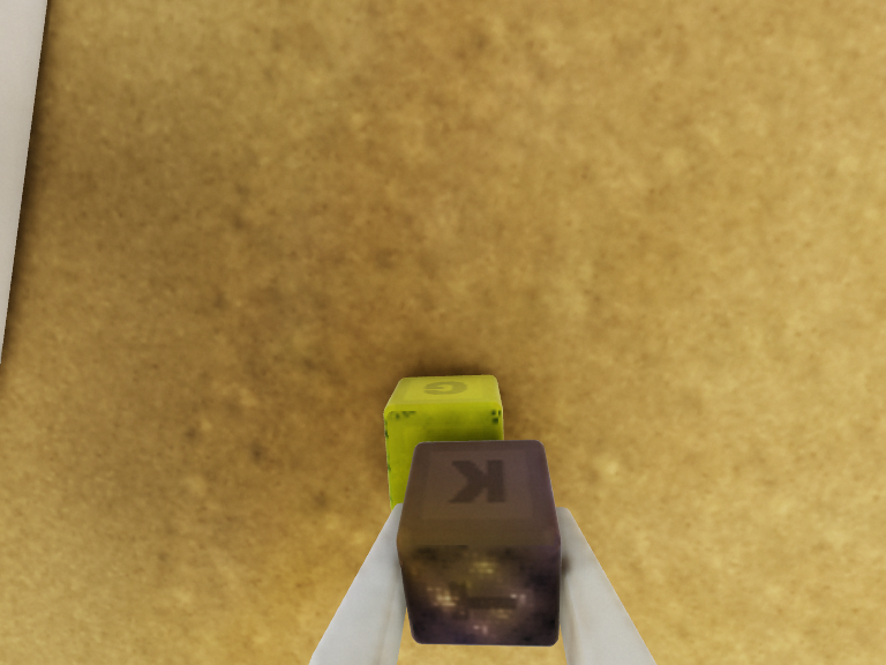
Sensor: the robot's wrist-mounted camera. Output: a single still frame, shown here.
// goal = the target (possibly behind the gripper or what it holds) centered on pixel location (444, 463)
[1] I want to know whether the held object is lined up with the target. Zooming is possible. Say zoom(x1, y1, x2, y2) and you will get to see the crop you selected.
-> zoom(340, 360, 620, 640)
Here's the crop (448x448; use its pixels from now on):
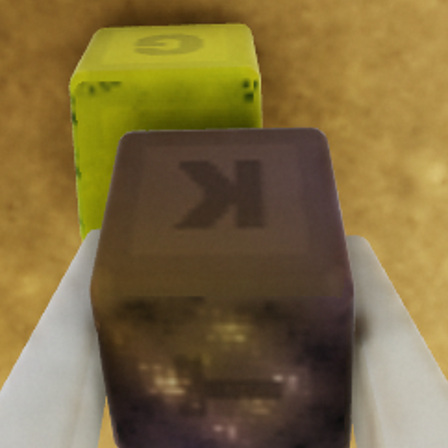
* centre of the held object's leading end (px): (225, 202)
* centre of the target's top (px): (167, 165)
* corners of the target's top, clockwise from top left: (69, 79), (257, 74), (262, 248), (81, 251)
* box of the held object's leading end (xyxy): [119, 121, 324, 274]
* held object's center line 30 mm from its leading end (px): (225, 344)
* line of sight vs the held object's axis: 42 degrees
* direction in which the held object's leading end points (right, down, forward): [0.07, -0.42, 0.90]
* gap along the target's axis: 4.7 mm
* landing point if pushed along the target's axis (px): (225, 191)
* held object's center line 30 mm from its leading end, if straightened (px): (230, 302)

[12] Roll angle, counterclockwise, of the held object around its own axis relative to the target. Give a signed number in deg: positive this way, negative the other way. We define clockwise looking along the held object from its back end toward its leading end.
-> 1

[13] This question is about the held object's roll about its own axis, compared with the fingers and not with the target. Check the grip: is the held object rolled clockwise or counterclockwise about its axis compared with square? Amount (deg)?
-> counterclockwise, 3 degrees

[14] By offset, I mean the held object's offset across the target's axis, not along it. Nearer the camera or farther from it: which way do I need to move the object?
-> Nearer the camera.

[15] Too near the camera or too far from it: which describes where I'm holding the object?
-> Too far from it.

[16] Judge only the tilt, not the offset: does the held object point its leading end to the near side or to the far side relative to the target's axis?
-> near side

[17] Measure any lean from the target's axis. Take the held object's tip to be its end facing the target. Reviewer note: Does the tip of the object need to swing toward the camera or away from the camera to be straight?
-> The tip needs to swing 15° away from the camera.

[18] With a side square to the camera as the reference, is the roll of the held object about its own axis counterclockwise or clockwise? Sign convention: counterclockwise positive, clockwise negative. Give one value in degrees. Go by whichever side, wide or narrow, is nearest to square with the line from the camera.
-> 3

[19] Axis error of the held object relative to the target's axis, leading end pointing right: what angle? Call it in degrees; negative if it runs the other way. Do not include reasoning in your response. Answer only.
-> 1
